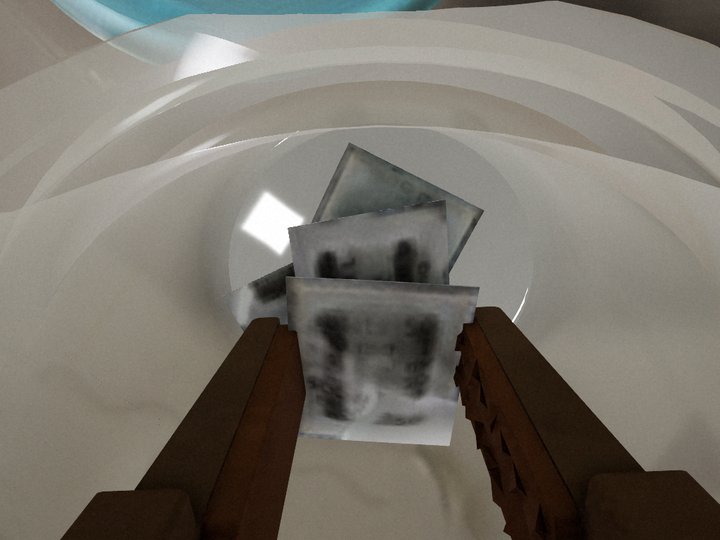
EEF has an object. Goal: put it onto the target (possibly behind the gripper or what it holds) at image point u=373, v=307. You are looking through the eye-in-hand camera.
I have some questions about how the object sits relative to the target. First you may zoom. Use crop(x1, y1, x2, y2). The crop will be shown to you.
crop(310, 240, 570, 500)
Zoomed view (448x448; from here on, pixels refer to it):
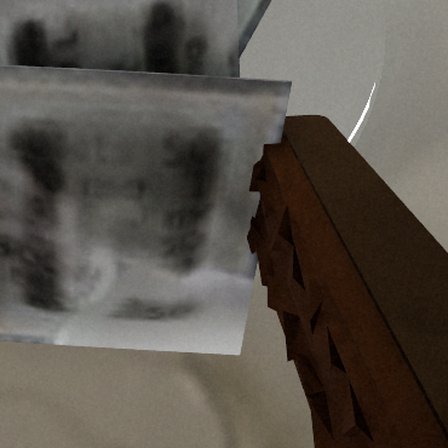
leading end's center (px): (114, 211)
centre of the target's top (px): (108, 116)
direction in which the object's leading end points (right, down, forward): [0.01, -0.44, 0.90]
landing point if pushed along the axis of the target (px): (113, 176)

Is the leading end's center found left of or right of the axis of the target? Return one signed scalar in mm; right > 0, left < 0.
0

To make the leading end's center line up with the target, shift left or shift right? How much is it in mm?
0 mm

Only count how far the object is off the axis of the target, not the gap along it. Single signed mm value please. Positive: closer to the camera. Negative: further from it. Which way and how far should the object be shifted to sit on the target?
7

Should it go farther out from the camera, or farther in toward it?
Farther in toward the camera, 7 mm.

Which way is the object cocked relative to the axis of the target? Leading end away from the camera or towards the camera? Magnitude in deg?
towards, 8 deg

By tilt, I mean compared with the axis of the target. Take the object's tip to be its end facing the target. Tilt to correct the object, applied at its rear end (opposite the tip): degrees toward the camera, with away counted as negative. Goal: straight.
8°
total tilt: 8 deg
